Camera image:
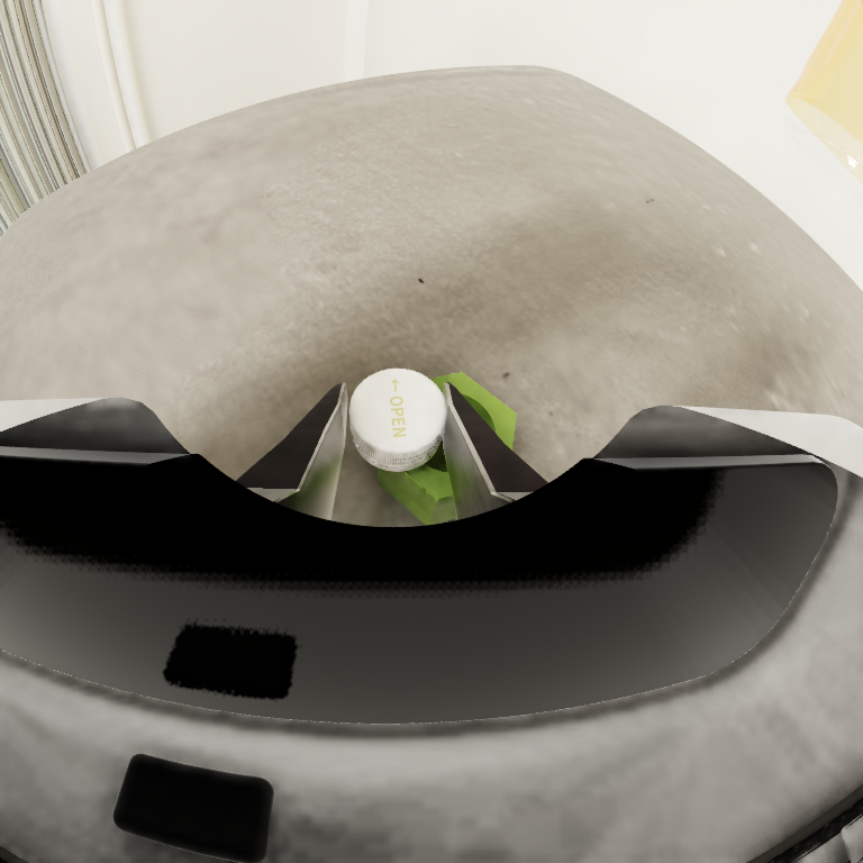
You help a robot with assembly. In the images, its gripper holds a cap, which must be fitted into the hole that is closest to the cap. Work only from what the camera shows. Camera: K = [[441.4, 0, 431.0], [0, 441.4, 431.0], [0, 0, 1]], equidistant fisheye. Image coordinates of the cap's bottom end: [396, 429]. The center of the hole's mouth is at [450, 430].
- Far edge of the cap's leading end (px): [405, 392]
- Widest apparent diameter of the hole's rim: 91 px
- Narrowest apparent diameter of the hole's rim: 80 px
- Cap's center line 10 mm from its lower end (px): [397, 415]
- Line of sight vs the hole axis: 29°
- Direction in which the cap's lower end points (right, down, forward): [-0.10, 0.45, 0.89]
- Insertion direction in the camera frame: [-0.11, 0.46, 0.88]
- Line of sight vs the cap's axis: 27°
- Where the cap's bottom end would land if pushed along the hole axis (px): [396, 433]
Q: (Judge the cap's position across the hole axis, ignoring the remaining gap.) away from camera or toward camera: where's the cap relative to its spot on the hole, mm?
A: toward camera, 5.1 mm
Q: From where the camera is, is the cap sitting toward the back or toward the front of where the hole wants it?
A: front
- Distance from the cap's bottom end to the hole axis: 18.5 mm
